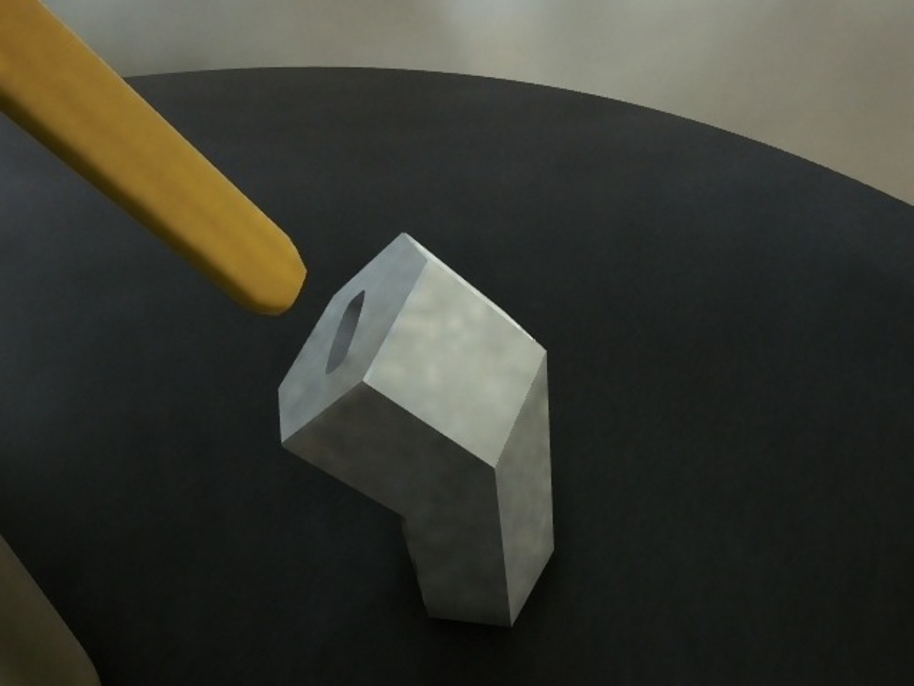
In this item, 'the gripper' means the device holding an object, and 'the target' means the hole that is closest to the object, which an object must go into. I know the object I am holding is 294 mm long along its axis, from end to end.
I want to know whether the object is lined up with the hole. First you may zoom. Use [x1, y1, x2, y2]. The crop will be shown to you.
[0, 0, 500, 500]
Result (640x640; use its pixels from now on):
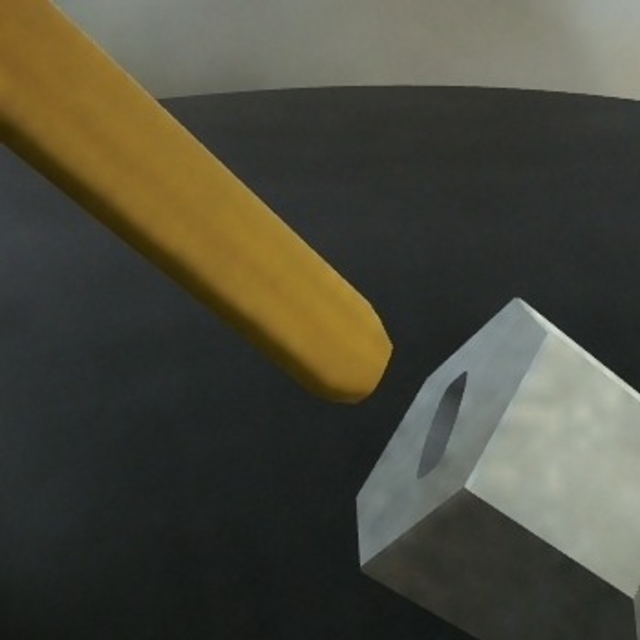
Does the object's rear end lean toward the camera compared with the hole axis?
yes
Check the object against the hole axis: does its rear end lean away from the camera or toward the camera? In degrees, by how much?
toward, 6°
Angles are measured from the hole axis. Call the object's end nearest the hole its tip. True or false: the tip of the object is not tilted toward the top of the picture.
True
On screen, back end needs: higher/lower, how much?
Lower, 5°
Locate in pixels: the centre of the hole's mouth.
[442, 423]
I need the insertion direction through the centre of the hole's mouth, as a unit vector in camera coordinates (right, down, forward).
[0.73, 0.54, 0.41]
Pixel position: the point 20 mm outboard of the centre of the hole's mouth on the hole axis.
[329, 345]
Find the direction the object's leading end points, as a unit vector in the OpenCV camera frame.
[0.63, 0.60, 0.50]
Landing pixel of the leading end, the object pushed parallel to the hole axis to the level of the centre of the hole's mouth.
[443, 421]
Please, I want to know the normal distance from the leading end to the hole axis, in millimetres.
0.3 mm
